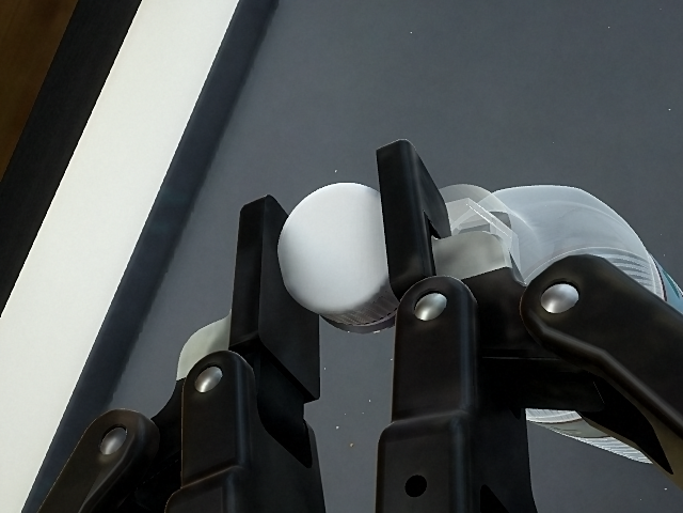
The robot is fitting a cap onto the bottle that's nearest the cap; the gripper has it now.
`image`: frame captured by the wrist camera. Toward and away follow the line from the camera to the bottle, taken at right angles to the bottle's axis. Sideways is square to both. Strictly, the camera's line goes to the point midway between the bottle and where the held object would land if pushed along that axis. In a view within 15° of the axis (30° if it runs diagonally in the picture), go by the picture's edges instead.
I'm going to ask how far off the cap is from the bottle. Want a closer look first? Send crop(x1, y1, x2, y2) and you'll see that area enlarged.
crop(250, 110, 560, 420)
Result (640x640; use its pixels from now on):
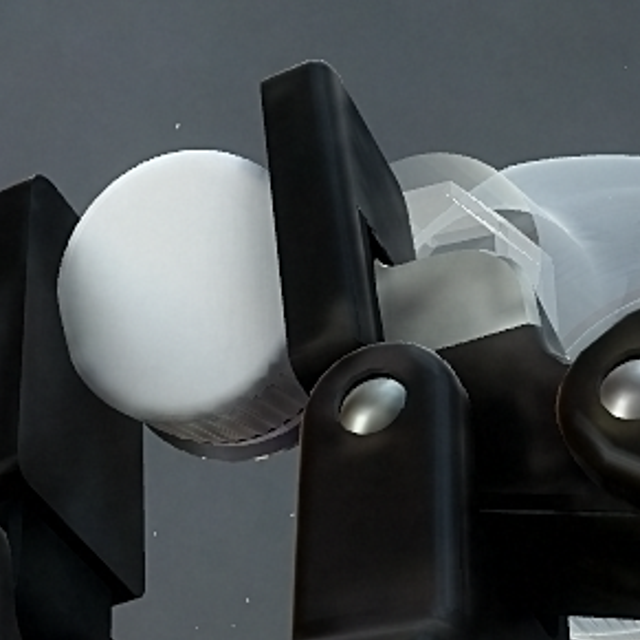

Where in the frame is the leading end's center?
(243, 324)

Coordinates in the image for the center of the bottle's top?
(419, 276)

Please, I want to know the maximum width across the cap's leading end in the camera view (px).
280

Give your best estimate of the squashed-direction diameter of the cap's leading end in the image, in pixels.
251

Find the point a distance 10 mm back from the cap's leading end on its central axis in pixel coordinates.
(204, 298)

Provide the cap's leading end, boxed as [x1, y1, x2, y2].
[117, 190, 378, 462]

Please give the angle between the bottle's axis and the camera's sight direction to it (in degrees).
32

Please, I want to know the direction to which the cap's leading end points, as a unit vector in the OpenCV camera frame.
[0.39, 0.25, 0.89]

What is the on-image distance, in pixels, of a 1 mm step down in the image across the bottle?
9.6

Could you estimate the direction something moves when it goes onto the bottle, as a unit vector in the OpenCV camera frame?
[0.54, 0.29, 0.79]

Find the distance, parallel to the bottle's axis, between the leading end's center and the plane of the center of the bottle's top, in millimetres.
17.8 mm

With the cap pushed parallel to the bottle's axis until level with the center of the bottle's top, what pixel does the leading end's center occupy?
(330, 371)

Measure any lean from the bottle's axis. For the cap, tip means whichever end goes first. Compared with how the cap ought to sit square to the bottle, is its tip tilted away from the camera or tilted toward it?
Away from the camera

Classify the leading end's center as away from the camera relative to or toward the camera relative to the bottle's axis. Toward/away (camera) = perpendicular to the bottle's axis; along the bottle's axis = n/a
away

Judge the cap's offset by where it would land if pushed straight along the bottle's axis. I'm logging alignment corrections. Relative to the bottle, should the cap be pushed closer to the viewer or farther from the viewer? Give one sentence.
It should be pushed closer to the viewer.

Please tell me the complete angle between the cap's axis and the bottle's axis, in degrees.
11
